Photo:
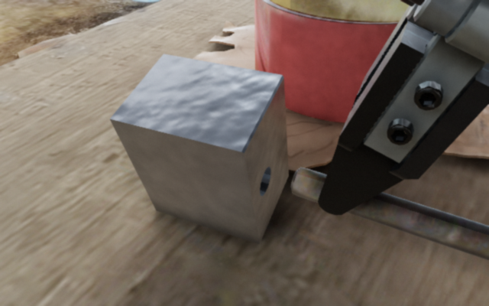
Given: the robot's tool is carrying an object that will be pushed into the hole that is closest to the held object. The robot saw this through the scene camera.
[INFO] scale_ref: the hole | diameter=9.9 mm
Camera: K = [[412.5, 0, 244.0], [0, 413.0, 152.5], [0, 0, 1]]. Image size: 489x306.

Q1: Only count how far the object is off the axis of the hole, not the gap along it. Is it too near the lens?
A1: Yes

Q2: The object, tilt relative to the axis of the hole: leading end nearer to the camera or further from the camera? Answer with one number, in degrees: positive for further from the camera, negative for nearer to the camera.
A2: -3

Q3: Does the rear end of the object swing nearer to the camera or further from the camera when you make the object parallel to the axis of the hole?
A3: Nearer

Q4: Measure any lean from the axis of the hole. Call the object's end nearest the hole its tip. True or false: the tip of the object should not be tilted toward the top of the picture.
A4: True

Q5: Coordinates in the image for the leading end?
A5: x=293, y=179

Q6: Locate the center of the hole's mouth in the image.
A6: x=265, y=181

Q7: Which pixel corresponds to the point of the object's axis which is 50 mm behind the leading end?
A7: x=461, y=234

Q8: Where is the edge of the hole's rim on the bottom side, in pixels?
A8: x=261, y=196

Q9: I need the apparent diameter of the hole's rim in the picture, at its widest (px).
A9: 30 px

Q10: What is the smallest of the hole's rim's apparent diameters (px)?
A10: 8 px

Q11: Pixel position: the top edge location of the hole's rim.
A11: x=269, y=166

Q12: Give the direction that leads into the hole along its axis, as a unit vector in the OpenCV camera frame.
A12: [-0.92, -0.23, 0.33]

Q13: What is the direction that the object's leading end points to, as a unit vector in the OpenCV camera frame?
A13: [-0.91, -0.29, 0.28]

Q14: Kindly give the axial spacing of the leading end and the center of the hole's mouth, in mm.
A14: 9.3 mm

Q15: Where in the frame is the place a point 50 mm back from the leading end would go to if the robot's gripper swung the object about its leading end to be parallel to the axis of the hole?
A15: x=466, y=224

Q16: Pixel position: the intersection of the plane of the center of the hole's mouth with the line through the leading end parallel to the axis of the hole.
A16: x=266, y=172
